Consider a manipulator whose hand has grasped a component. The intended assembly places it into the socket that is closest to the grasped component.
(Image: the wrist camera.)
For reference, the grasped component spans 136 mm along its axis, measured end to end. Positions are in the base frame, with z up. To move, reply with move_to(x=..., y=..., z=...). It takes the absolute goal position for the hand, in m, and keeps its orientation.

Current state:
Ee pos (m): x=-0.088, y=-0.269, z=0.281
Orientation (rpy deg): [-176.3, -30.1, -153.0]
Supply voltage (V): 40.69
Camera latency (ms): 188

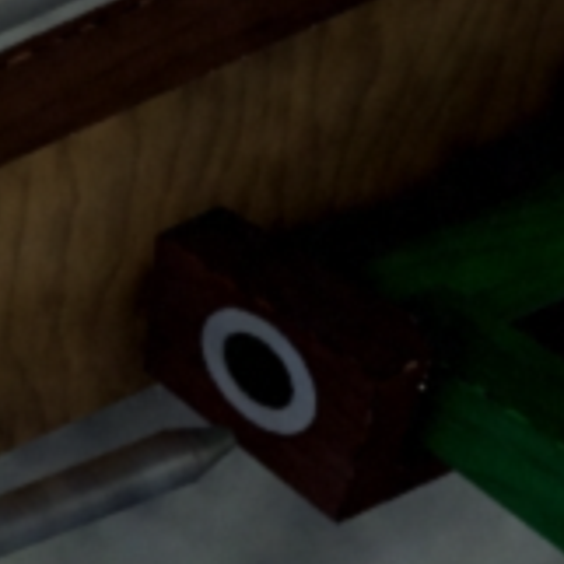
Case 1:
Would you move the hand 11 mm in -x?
move_to(x=-0.099, y=-0.269, z=0.281)
